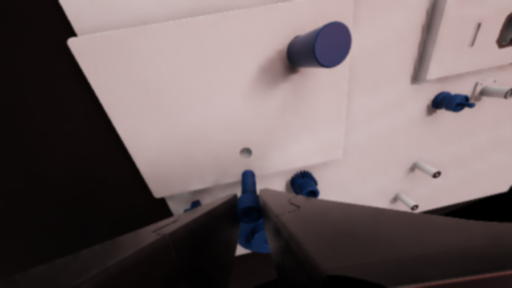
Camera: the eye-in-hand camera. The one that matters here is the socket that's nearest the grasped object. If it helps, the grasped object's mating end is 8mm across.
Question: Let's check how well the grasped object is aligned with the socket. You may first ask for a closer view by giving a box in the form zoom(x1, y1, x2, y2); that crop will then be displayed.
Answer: zoom(190, 130, 300, 240)
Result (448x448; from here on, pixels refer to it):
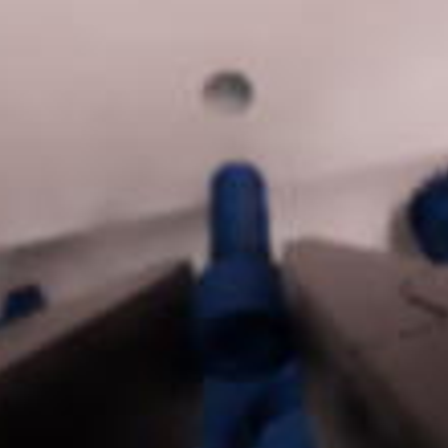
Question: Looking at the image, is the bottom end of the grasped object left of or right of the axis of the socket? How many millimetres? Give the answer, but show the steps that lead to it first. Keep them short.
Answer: Leading end at x=237, y=183, socket at x=227, y=95
Gap along the axis ≈ 24.1 mm
Pushed straight in, it lands at x=225, y=104
Its miss has a component of 3.2 px left
Scale that way ≈ 5.61 px/mm
Offset = 3.2 / 5.61 = 0.6 mm
Answer: left, 0.6 mm
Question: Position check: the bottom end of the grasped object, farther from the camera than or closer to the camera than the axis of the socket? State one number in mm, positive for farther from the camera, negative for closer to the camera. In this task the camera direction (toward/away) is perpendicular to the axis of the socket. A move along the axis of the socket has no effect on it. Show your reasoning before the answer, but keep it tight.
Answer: Leading end at x=237, y=183, socket at x=227, y=95
Gap along the axis ≈ 24.1 mm
Pushed straight in, it lands at x=225, y=104
Its miss has a component of 8.8 px farther from the camera
Scale that way ≈ 4.91 px/mm
Offset = 8.8 / 4.91 = 1.8 mm
Answer: 1.8
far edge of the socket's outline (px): x=230, y=117
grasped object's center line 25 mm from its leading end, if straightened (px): x=257, y=310
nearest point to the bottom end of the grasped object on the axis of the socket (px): x=239, y=172
